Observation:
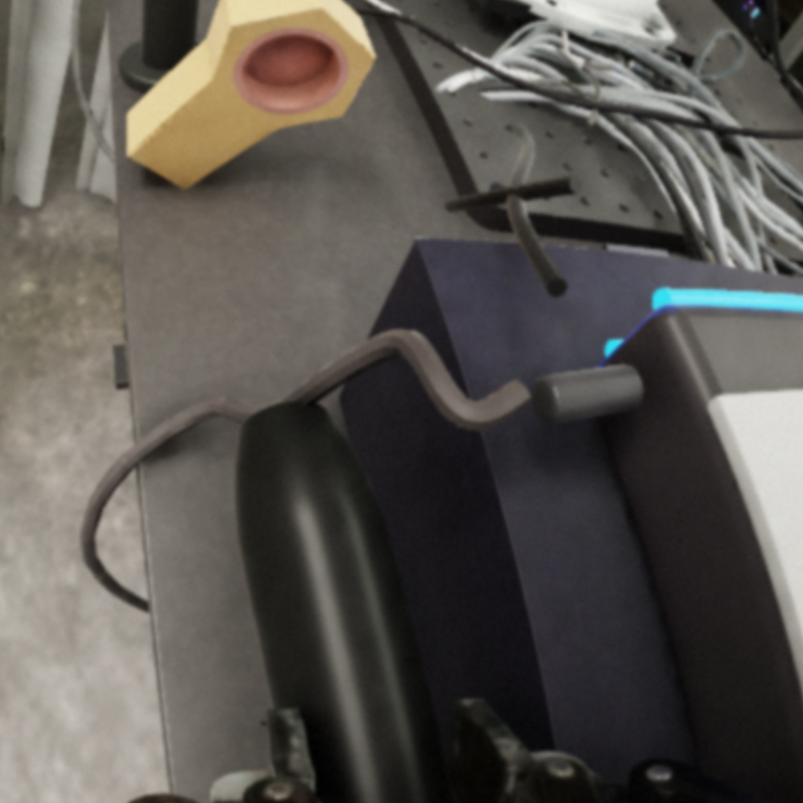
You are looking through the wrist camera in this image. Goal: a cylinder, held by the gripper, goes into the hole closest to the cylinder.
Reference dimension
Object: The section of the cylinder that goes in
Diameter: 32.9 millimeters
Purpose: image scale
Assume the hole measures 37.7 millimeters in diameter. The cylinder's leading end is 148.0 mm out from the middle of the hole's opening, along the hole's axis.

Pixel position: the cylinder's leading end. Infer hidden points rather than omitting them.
(281, 419)
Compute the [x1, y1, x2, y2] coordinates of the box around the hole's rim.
[241, 34, 340, 108]
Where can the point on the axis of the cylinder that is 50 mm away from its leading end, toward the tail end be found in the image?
(325, 594)
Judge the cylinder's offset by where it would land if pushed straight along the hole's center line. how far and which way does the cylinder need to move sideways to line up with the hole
21.4 mm right
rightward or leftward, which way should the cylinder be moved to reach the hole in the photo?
rightward
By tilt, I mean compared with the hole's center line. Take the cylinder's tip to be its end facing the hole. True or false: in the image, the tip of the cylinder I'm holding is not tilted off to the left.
False
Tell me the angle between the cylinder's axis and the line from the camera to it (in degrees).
65 deg
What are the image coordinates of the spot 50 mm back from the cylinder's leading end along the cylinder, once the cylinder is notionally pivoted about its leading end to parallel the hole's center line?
(301, 598)
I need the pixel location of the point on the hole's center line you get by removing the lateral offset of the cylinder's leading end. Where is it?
(359, 408)
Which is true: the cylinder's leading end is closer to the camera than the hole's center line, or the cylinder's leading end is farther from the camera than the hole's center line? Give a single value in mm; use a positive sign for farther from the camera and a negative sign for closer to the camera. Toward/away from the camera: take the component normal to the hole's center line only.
0.4
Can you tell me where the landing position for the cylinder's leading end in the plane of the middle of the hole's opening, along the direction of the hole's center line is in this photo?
(235, 82)
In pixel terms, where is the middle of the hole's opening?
(291, 72)
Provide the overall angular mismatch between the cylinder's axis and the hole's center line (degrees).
7 deg
